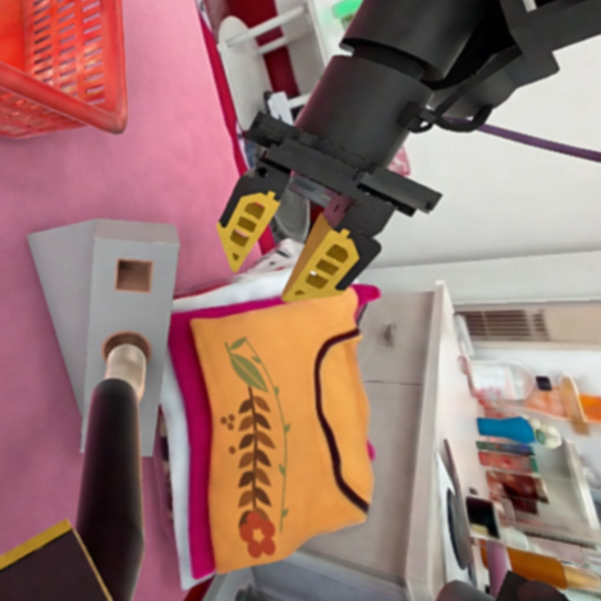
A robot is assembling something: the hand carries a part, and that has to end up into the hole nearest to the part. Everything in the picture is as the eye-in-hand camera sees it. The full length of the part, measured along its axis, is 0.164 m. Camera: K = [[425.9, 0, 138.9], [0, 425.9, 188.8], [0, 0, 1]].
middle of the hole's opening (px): [126, 351]
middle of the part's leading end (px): [126, 360]
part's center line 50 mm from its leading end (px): [125, 410]
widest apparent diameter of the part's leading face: 37 px
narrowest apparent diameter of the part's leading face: 35 px
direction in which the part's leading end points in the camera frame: [-0.02, -0.10, 1.00]
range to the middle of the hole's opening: 29.0 cm
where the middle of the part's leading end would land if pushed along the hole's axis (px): [126, 351]
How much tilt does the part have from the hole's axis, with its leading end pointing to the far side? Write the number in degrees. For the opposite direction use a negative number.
12
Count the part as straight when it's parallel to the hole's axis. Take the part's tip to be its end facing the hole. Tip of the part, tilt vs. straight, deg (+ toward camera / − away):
-12°
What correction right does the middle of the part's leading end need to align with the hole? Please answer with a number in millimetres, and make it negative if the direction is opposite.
-0.1
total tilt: 12°
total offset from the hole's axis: 0.3 mm
